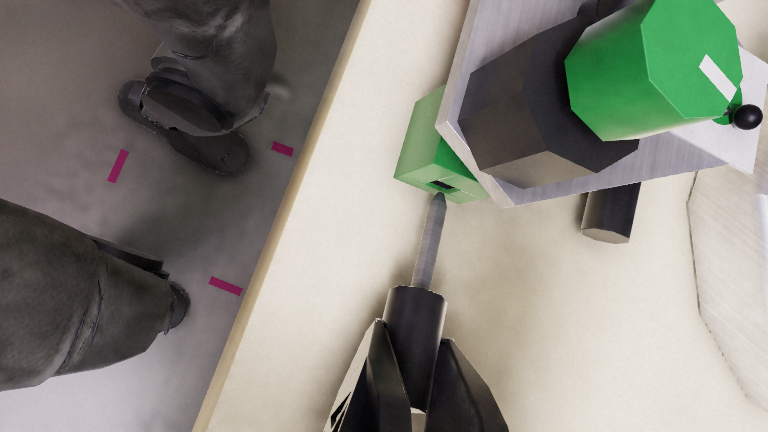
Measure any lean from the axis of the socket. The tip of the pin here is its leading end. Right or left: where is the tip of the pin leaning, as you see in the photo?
left

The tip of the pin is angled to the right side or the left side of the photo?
It is angled to the left side.

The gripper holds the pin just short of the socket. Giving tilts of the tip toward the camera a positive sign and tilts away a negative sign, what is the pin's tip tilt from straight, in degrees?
-10°

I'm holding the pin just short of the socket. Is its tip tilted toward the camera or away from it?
Away from the camera.
